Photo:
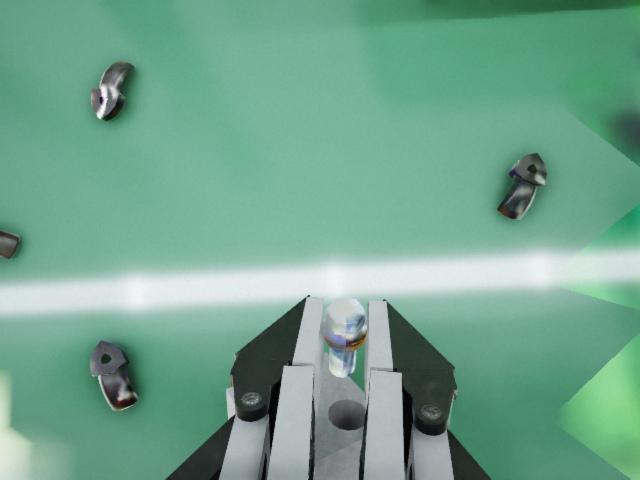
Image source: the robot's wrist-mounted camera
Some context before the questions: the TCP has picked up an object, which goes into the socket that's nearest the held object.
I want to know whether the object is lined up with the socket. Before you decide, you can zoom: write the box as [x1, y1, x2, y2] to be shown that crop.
[230, 250, 430, 450]
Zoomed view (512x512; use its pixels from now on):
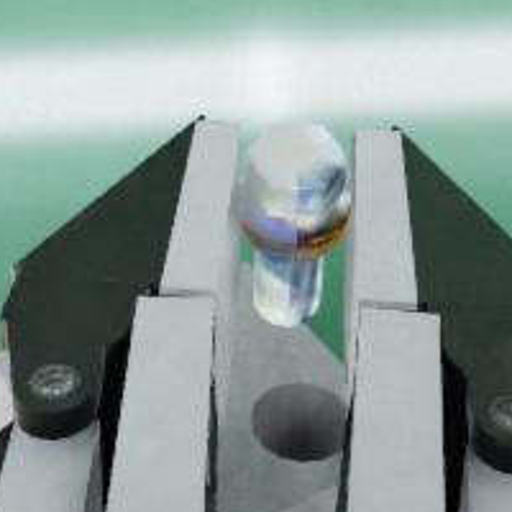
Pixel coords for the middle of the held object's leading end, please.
(286, 301)
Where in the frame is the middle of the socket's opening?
(302, 420)
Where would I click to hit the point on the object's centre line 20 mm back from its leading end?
(293, 210)
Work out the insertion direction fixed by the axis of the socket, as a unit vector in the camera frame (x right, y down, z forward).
[-0.03, 0.90, 0.43]
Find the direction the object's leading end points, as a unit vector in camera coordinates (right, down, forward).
[-0.01, 0.78, 0.62]
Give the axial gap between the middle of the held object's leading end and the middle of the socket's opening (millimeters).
20.8
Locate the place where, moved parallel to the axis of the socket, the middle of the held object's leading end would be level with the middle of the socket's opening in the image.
(279, 409)
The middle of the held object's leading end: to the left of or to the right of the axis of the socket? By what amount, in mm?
3.5 mm left
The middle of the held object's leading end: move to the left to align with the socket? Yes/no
No
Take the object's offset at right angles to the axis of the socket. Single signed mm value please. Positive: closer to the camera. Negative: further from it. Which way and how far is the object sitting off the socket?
-1.7
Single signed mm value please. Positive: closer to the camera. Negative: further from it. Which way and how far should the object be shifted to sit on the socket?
1.7
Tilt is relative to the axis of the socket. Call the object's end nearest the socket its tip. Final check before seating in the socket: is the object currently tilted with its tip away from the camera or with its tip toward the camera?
It is tilted with its tip 13° away from the camera.
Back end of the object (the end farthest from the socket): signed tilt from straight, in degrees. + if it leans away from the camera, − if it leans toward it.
-13°
